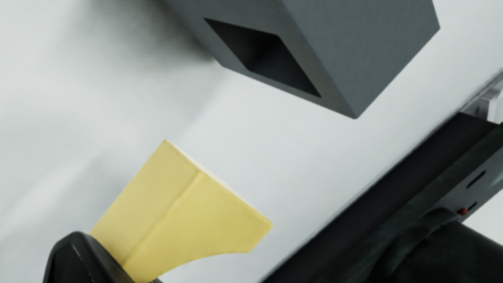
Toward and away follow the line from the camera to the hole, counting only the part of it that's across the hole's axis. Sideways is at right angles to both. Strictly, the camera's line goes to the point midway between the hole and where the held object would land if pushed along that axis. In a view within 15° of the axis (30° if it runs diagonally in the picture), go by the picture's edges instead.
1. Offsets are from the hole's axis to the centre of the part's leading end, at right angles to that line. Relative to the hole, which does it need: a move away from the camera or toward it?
away
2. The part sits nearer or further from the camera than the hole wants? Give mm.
Nearer, 3.3 mm.
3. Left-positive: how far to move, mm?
11.1 mm
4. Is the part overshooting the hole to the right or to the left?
right
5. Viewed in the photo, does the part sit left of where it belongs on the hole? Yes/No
No
